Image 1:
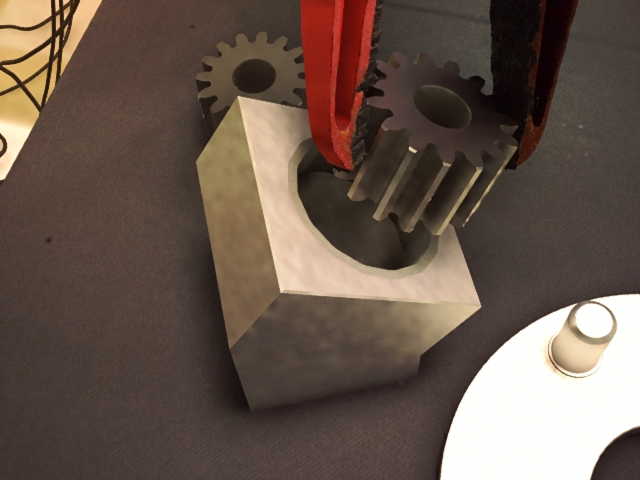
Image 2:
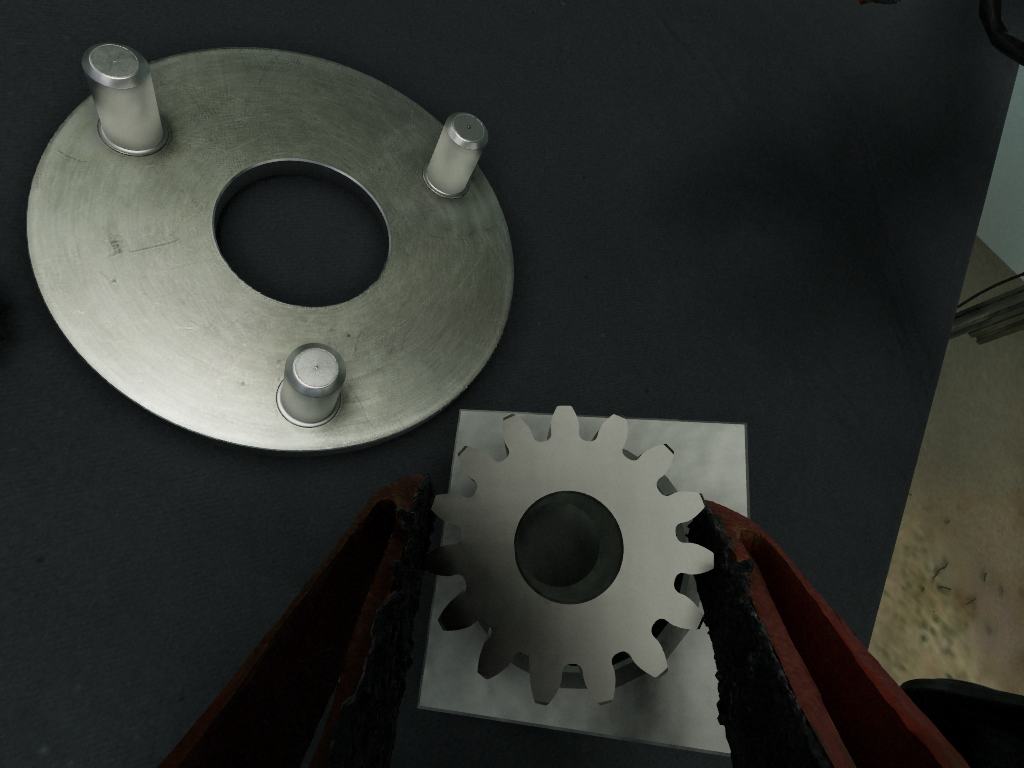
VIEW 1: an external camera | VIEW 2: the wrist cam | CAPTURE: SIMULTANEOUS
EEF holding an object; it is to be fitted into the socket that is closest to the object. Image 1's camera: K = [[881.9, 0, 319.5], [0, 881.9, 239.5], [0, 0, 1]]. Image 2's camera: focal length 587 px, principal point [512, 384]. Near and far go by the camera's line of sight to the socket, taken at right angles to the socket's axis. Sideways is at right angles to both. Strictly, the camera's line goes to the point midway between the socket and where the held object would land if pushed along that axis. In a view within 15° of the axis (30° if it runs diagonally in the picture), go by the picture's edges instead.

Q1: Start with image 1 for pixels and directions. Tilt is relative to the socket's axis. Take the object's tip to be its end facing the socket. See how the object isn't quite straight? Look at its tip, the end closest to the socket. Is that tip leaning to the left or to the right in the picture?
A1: Right

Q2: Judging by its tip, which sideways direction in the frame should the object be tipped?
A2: Left

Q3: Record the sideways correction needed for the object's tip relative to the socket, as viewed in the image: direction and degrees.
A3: Left, 11°

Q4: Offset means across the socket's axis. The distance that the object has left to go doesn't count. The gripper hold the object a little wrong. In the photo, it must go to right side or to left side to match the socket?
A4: Left side

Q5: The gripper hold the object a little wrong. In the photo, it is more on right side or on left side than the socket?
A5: Right side

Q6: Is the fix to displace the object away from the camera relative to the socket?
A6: No
